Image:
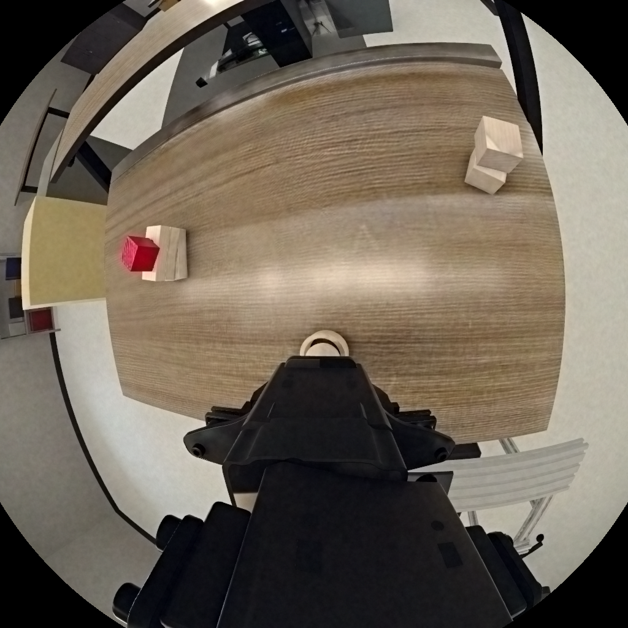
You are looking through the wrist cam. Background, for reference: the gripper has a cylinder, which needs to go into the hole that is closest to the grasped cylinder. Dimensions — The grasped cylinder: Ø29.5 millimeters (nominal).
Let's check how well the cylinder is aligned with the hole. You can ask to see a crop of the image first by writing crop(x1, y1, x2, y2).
crop(290, 310, 390, 410)
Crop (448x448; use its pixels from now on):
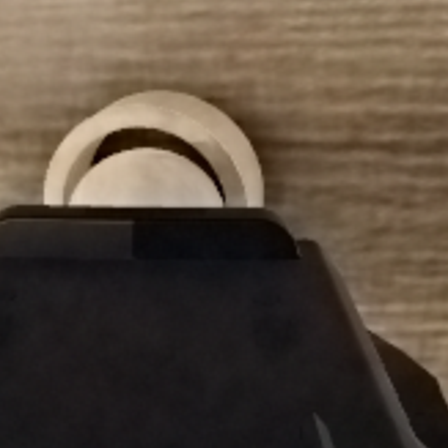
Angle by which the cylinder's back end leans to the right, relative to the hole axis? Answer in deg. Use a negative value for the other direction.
15.6
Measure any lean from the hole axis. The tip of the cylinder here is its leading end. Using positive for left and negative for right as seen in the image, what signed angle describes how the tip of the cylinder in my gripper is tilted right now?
15.6°
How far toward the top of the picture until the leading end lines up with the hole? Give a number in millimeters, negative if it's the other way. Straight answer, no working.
1
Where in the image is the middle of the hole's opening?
[143, 209]
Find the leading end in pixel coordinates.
[146, 224]
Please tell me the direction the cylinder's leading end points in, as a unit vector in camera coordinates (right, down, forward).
[0.04, -0.10, 0.99]
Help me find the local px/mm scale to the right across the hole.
5.0
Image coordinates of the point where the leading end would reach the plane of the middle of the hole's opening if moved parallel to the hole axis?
[156, 214]
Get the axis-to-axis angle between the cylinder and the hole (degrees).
15.6°
